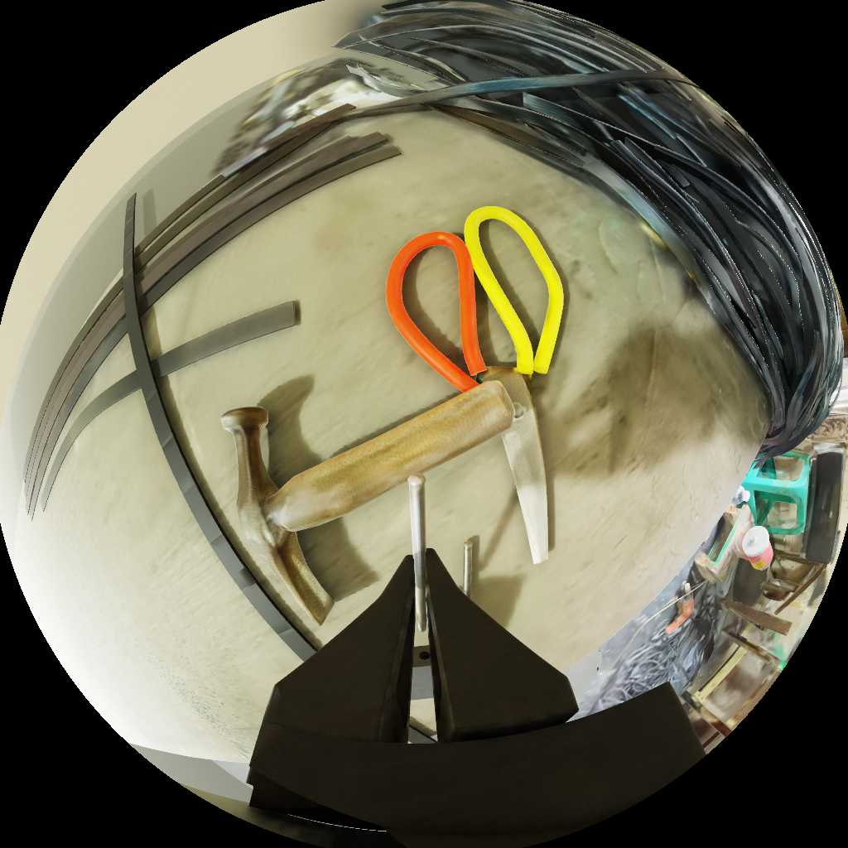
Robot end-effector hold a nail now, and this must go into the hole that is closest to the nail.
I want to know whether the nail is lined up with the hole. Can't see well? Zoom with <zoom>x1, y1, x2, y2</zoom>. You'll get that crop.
<zoom>350, 560, 450, 660</zoom>
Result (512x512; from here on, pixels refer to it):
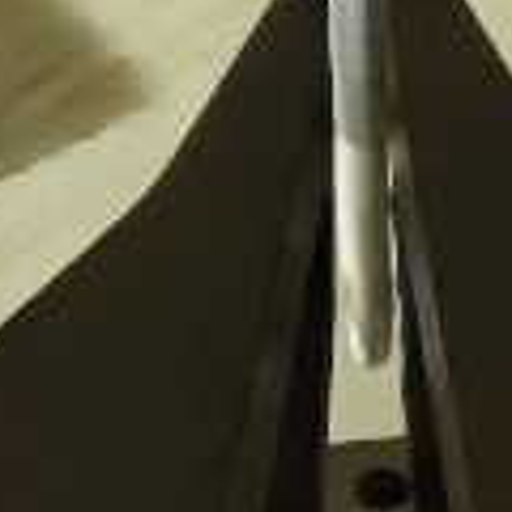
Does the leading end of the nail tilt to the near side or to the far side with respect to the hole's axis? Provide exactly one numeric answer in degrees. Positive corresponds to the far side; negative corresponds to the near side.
15
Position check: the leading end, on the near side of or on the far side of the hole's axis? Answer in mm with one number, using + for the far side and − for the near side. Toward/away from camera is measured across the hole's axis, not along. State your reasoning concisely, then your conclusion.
Leading end at [372, 355], hole at [382, 488]
Gap along the axis ≈ 10.6 mm
Pushed straight in, it lands at [374, 418]
Its miss has a component of 70.1 px to the far side
Scale that way ≈ 7.33 px/mm
Offset = 70.1 / 7.33 = 9.6 mm
Answer: 9.6
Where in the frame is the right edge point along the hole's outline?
[411, 488]
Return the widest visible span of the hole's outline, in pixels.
58
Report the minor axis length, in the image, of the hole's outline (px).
42
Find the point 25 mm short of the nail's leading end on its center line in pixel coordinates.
[367, 233]
